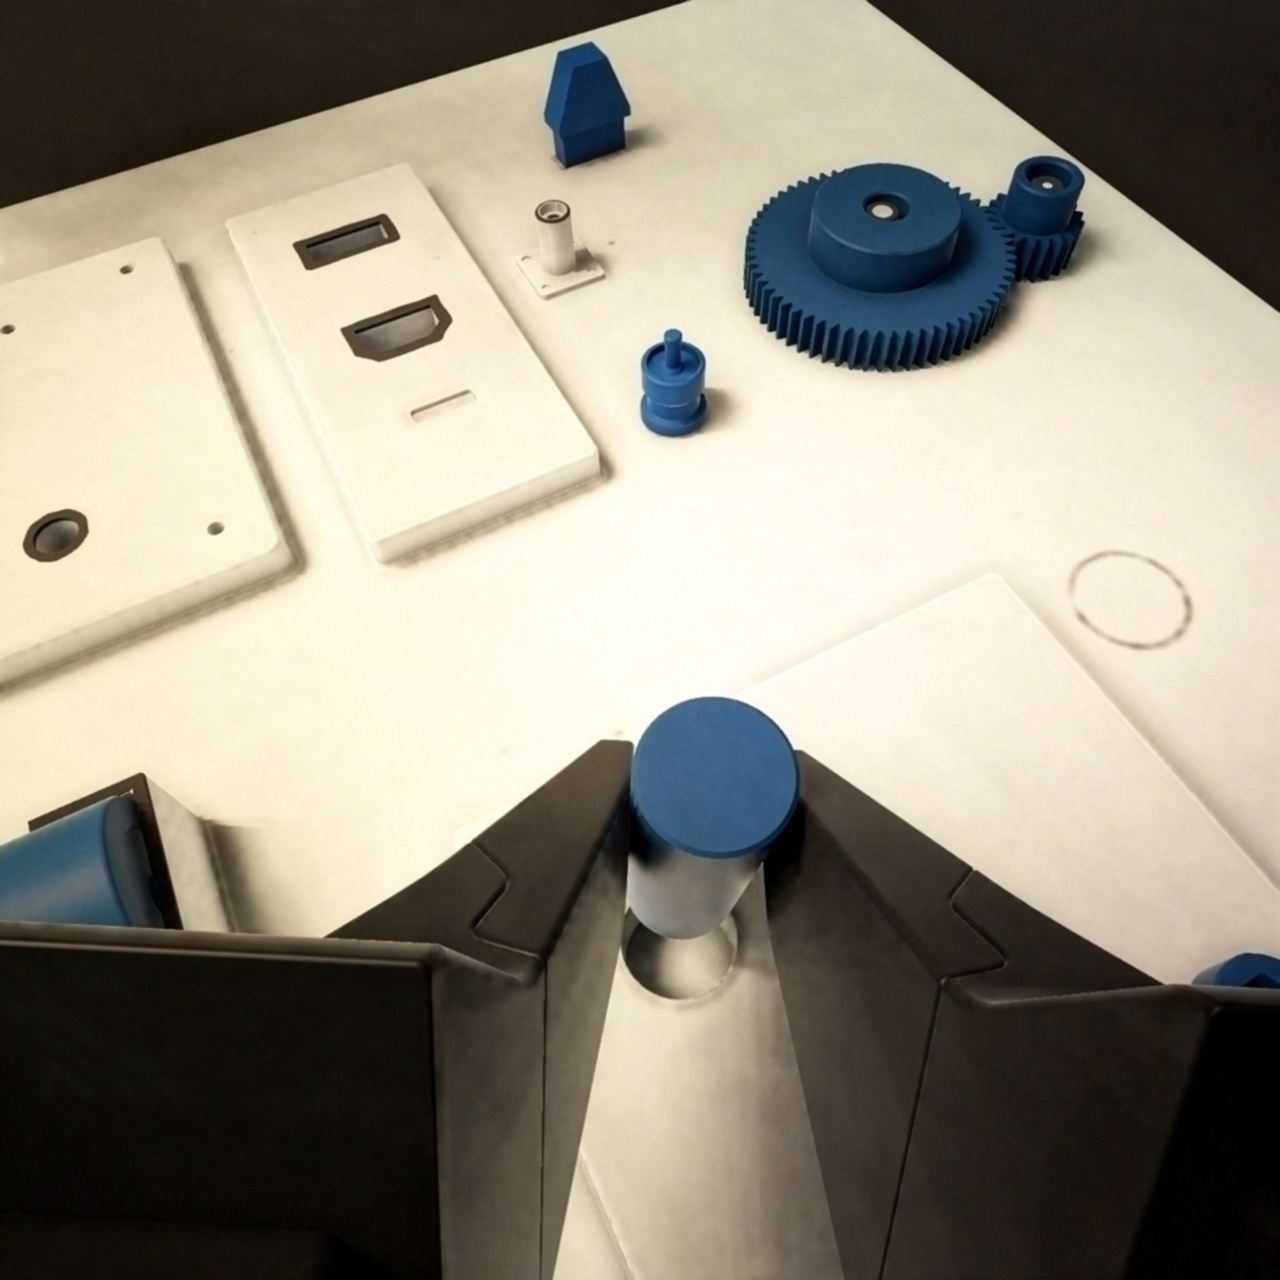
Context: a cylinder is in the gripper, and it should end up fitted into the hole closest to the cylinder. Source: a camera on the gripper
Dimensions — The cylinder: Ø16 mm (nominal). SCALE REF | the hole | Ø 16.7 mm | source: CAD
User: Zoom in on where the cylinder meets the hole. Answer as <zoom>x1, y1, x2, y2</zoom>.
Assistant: <zoom>350, 590, 850, 1090</zoom>
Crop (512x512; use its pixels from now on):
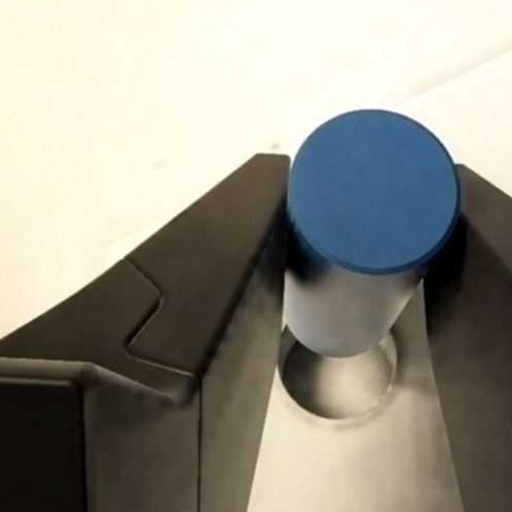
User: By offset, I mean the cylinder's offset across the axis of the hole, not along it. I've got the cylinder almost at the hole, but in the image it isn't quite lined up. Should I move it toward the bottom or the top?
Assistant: bottom
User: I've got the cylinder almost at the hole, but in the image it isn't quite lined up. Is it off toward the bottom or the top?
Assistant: top
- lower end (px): (338, 298)
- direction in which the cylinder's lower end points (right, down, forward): [-0.03, 0.44, 0.90]
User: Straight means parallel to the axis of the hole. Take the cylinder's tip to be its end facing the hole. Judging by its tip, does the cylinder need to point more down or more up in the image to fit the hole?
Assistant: down
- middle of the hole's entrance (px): (336, 356)
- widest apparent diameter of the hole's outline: 122 px
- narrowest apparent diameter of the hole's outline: 116 px
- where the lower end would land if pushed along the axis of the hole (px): (338, 313)
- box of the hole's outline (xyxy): [277, 297, 395, 418]
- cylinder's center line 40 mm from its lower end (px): (366, 215)
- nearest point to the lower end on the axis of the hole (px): (336, 342)
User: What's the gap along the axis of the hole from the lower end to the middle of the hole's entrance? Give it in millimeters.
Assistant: Can't tell exactly when looking along the axis: probably 0 to 13 mm. A side view would settle it.
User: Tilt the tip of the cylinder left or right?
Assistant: Right
